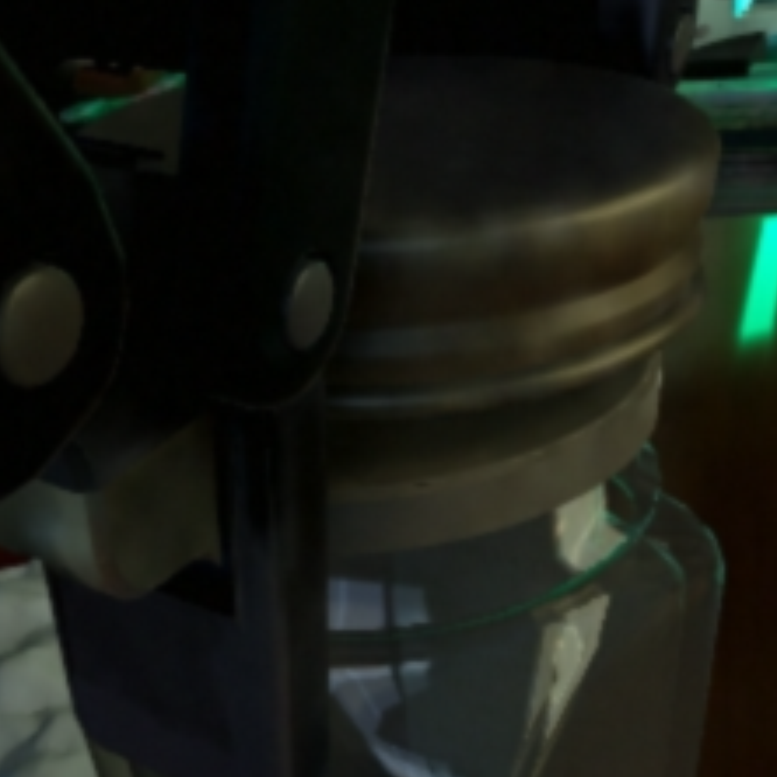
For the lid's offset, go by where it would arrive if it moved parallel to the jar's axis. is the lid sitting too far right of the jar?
yes
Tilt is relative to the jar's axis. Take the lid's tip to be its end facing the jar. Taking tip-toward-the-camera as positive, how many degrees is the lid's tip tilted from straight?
-2 degrees
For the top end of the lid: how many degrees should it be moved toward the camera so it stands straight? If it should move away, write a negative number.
-2°
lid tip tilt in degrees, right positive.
-5
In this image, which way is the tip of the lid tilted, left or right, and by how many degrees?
Left, 5 degrees
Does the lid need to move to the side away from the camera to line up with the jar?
No
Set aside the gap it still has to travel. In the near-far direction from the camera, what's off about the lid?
It's too far from the camera.
